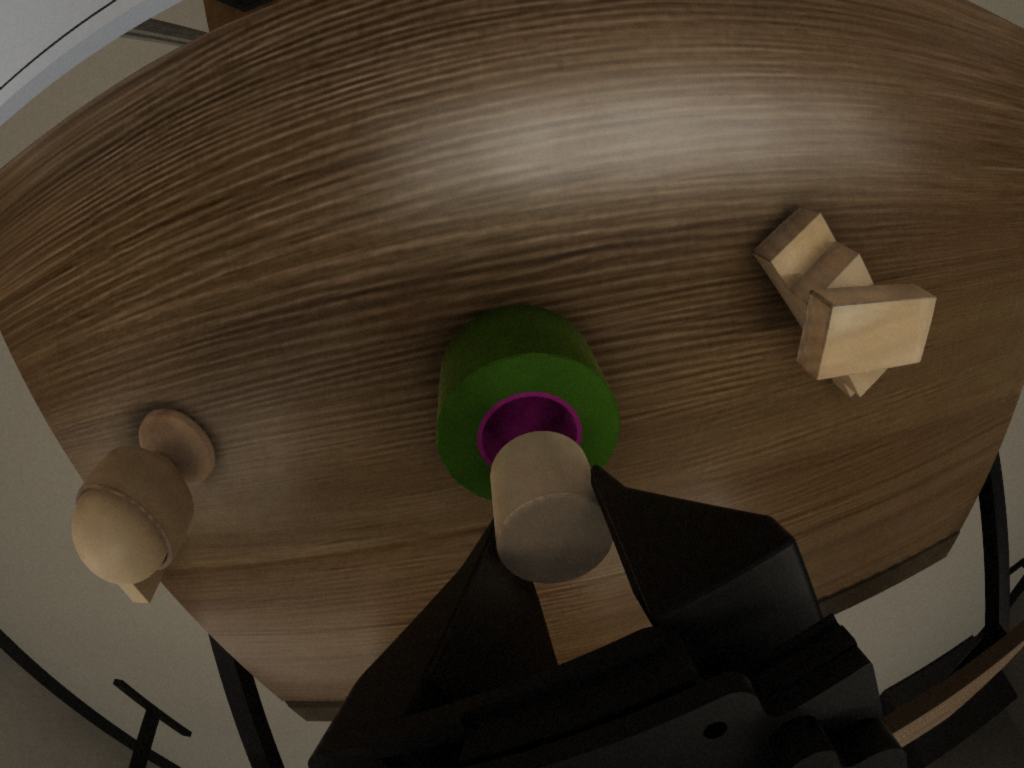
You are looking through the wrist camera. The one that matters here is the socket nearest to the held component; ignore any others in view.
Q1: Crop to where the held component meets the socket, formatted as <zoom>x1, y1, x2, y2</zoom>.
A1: <zoom>410, 390, 680, 660</zoom>
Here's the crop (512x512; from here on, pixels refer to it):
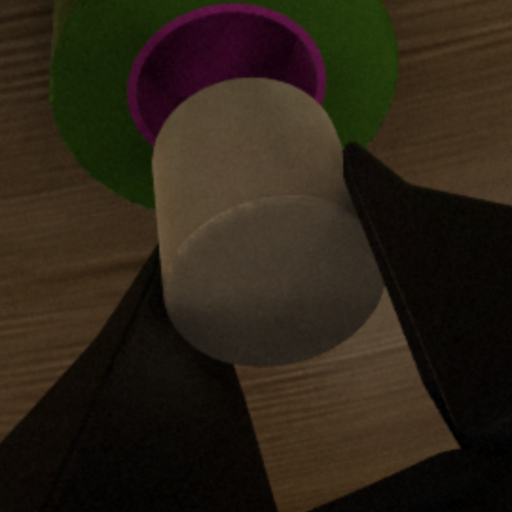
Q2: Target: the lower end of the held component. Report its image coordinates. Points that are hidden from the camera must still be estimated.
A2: (246, 159)
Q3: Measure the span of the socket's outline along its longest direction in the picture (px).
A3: 181 px
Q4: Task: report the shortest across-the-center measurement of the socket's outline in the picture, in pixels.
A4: 148 px
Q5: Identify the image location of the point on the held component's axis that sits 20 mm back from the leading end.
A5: (264, 240)
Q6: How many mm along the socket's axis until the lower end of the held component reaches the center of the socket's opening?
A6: 17.4 mm
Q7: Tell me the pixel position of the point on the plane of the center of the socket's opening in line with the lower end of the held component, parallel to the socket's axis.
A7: (232, 93)
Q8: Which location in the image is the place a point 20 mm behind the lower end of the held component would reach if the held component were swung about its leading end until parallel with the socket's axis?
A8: (265, 251)
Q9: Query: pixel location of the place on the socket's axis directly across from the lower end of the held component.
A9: (241, 157)
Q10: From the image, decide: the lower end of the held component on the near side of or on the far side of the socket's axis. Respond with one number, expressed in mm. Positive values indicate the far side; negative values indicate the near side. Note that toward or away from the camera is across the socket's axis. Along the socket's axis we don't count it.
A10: +0.6
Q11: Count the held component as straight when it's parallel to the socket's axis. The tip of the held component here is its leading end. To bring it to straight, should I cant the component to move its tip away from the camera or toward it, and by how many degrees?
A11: Tip toward the camera, 6°
